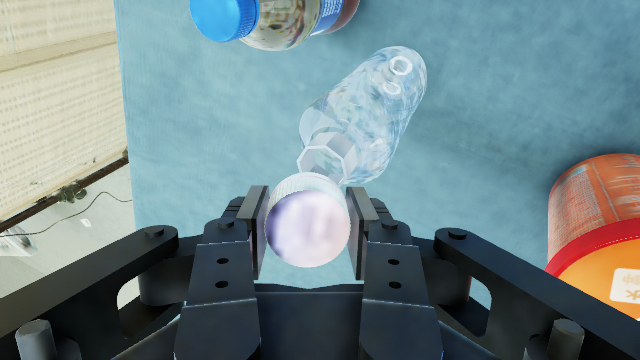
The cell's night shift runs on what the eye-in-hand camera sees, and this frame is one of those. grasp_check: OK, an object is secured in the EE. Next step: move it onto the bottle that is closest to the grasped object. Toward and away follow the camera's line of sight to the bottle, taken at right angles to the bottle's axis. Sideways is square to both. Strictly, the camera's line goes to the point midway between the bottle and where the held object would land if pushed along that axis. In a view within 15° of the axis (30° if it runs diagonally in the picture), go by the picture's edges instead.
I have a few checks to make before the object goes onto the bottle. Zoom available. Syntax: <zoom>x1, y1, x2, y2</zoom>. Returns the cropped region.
<zoom>250, 110, 430, 290</zoom>
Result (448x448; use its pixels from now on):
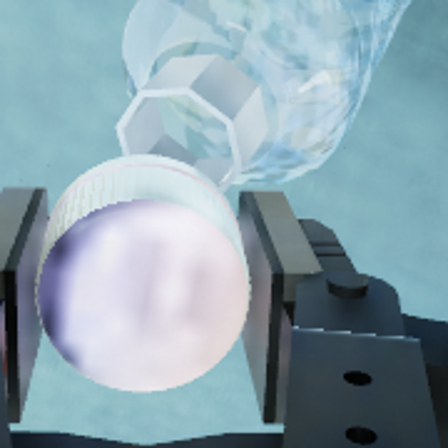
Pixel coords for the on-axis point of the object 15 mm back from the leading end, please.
(143,285)
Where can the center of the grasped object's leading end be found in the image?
(143,248)
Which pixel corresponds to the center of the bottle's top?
(178,147)
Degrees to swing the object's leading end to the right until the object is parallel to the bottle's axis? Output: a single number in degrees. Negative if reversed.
12
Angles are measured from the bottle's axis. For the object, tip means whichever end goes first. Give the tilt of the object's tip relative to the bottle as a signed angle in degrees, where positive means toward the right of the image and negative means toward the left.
-12°
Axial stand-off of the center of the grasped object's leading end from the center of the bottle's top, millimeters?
33.2 mm
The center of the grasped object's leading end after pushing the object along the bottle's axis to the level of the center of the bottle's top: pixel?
(212,155)
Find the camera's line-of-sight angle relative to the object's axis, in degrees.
22
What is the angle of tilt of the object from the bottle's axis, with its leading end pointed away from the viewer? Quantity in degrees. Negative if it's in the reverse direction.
25
